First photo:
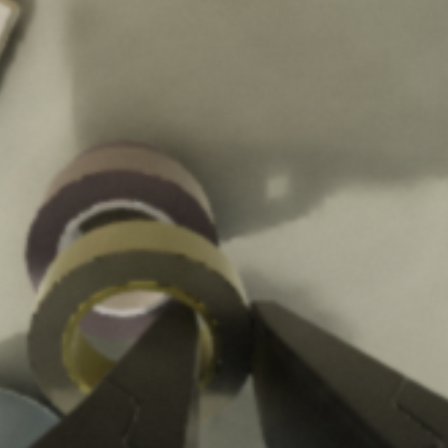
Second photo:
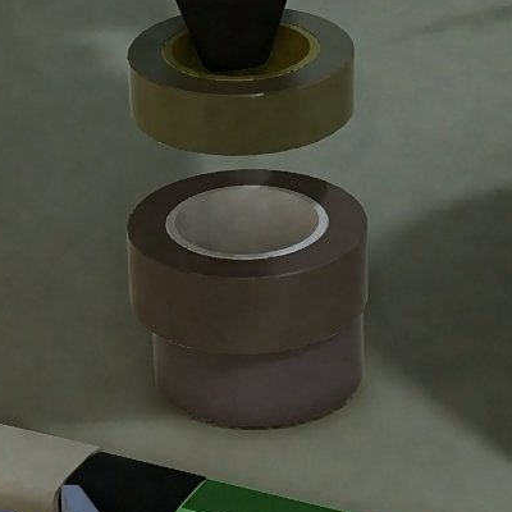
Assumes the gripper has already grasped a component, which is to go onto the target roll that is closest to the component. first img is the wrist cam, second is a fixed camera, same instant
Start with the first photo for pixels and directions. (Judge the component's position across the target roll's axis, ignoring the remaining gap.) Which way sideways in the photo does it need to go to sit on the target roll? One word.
left
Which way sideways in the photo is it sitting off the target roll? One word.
right
